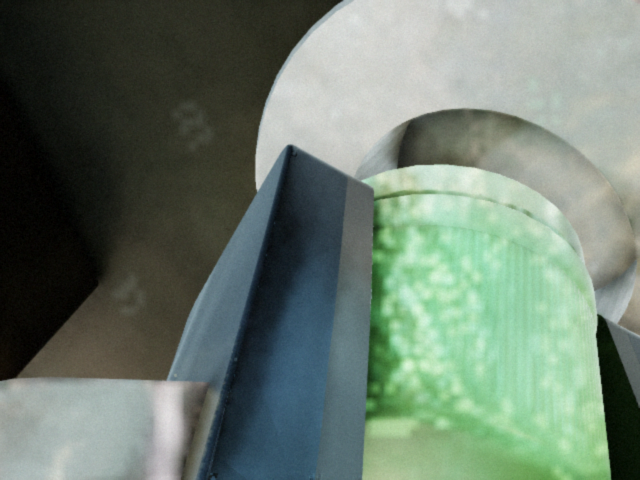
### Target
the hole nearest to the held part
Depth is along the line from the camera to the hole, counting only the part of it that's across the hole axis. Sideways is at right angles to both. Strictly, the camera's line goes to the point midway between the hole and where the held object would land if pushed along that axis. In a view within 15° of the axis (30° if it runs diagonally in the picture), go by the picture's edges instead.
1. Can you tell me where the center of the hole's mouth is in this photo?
(476, 249)
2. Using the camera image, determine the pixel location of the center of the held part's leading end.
(440, 268)
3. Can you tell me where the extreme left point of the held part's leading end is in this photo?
(314, 223)
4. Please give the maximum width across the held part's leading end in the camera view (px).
275
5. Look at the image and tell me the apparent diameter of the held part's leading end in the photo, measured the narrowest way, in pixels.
186
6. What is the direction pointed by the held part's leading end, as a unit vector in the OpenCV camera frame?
[0.19, -0.70, 0.69]
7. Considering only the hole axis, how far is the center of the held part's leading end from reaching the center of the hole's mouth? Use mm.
9.1 mm
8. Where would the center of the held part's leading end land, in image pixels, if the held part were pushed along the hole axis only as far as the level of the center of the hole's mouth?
(473, 222)
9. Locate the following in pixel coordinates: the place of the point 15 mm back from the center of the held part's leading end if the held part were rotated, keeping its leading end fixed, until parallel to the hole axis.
(367, 367)
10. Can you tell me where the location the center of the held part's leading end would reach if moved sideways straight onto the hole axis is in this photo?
(444, 296)
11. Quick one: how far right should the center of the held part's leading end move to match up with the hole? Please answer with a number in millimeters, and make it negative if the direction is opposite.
1.8
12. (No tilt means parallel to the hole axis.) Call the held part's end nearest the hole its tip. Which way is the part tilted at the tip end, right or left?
Left
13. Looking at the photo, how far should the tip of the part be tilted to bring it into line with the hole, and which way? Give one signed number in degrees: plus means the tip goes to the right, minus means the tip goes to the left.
22°
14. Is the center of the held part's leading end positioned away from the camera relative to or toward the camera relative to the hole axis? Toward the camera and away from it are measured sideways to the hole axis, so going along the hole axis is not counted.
toward
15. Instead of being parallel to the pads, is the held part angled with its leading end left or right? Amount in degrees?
0°
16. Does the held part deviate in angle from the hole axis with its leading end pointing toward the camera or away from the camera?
toward
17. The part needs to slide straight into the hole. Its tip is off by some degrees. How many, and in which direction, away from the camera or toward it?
4 degrees, toward the camera.
